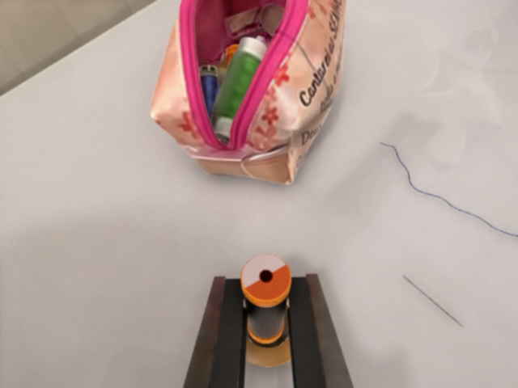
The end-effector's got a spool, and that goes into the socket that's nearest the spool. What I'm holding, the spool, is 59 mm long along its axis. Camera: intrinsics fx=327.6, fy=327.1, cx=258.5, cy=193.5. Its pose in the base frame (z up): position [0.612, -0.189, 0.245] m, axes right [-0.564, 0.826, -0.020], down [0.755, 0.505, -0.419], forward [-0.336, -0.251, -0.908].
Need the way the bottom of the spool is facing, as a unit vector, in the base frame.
[0.18, 0.12, -0.98]
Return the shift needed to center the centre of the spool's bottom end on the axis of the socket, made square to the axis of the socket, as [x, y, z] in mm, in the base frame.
[-3.7, -1.7, 0.0]
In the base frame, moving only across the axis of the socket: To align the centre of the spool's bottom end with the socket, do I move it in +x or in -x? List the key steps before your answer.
Move right ≈ 0.7 mm, along [-0.56, 0.83, 0.00]
Move down in the image ≈ -4.0 mm, along [0.83, 0.56, 0.00]
x: 0.7 × -0.56 + -4.0 × 0.83 = -3.7 mm
=> -x
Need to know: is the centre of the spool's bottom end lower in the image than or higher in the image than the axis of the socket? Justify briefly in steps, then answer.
Bottom at (265, 324), socket at (266, 316)
Gap along the axis ≈ 3.1 mm
Pushed straight in, it lands at (265, 324)
Its miss has a component of 8.5 px down in the image
Scale that way ≈ 2.14 px/mm
Offset = 8.5 / 2.14 = 4.0 mm
=> Lower
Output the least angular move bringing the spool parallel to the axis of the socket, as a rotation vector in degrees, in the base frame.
[-7, 10, 0]
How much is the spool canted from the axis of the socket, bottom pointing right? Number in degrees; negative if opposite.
0
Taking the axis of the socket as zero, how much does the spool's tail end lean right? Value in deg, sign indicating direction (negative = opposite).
0
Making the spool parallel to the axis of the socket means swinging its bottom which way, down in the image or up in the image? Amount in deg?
Up, 12 degrees
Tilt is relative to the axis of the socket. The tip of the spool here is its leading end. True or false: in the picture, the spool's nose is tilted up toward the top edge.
False
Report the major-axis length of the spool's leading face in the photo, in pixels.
37 px
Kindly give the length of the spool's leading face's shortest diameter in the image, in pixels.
36 px
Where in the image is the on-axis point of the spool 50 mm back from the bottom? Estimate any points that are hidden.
(266, 285)
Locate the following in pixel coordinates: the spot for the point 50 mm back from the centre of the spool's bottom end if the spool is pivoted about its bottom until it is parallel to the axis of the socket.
(265, 316)
